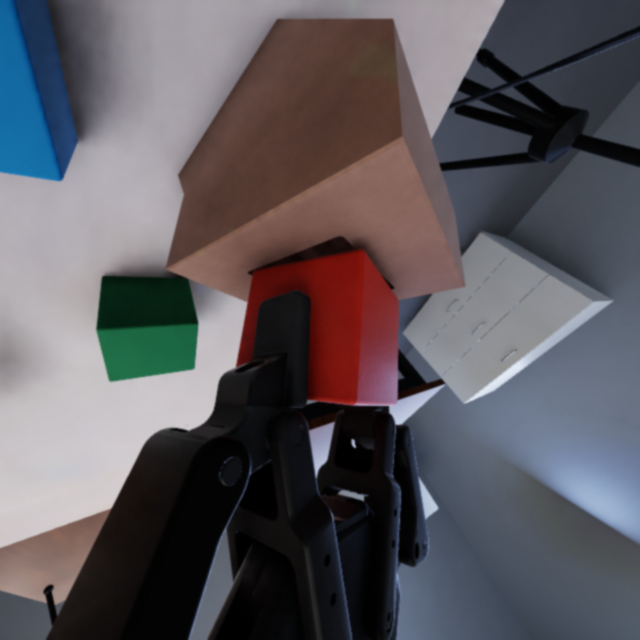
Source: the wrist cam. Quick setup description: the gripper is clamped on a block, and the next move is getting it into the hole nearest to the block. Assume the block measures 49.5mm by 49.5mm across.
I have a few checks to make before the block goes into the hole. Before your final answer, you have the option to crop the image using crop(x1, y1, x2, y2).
crop(150, 110, 480, 440)
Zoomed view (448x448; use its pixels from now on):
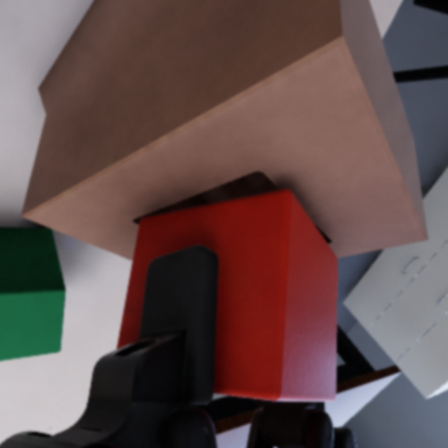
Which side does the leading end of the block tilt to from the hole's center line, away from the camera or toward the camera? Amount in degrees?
Toward, 2°
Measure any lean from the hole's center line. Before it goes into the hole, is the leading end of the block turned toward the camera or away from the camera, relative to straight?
toward
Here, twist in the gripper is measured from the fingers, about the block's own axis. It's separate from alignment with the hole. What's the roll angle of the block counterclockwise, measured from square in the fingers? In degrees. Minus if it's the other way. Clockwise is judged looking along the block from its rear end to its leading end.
-8
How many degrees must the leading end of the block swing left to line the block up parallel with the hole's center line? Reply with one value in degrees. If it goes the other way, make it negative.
+3
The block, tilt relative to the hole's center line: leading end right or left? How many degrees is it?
Right, 3°
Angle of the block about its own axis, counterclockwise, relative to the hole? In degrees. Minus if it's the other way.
-7
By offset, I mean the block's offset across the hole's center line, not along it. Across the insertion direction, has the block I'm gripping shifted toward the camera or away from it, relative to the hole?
It has shifted toward the camera.
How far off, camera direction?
3.7 mm too close to the camera.
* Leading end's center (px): x=245, y=237
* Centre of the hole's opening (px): x=235, y=232
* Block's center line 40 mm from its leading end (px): x=234, y=359
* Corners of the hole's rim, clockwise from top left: x=130, y=220, x=260, y=169, x=333, y=242, x=222, y=267
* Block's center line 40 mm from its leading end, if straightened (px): x=242, y=359
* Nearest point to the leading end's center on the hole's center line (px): x=235, y=242
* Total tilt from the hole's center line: 4°
